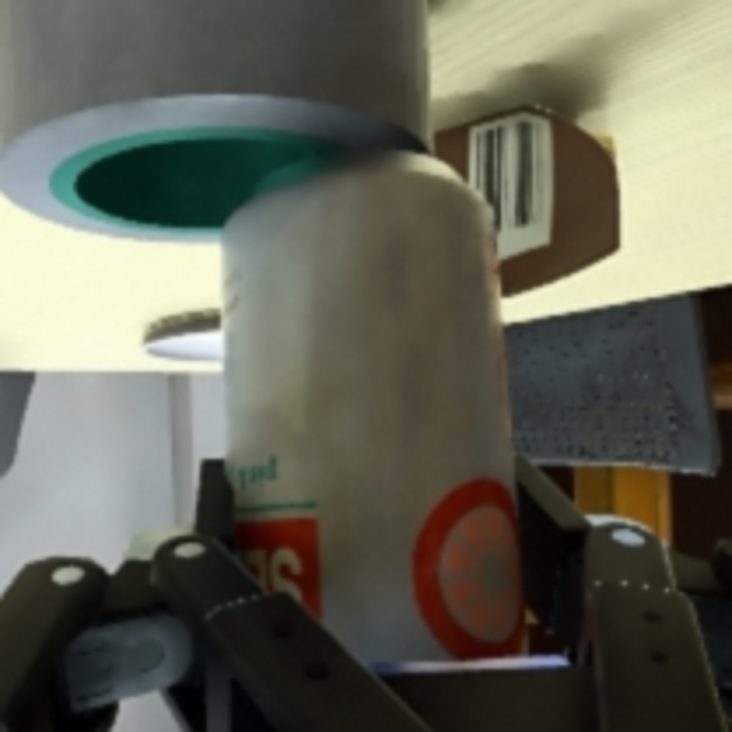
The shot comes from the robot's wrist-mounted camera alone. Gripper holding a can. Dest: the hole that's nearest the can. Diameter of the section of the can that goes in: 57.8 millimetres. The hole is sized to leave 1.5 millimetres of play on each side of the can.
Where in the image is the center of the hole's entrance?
(216, 191)
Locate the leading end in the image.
(352, 201)
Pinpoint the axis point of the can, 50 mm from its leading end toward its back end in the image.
(364, 431)
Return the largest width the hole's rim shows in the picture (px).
280 px
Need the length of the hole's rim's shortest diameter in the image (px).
91 px
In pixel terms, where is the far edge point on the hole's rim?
(228, 228)
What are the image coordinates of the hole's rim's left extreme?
(79, 198)
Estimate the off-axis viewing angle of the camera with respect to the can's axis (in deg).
66 degrees
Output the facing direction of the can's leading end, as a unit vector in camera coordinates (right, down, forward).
[-0.03, -0.99, 0.13]
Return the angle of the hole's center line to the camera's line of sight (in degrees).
72 degrees
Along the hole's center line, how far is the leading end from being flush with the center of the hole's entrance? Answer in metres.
0.004 m
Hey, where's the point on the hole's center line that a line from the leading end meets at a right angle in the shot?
(217, 211)
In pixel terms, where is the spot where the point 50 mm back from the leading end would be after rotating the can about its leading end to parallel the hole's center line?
(361, 433)
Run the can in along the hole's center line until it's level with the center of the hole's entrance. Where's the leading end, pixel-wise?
(351, 180)
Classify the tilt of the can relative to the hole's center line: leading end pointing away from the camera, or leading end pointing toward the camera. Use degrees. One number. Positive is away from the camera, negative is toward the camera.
8
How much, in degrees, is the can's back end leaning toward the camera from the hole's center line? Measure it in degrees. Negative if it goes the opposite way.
8
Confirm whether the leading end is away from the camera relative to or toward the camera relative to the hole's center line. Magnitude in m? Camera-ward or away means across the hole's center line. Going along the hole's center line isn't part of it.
Can't tell exactly from this view: probably between 0.004 m toward and 0.006 m away. A closer look or another angle would help.
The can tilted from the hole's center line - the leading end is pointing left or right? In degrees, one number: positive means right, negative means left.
0
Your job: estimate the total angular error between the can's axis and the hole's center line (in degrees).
8 degrees
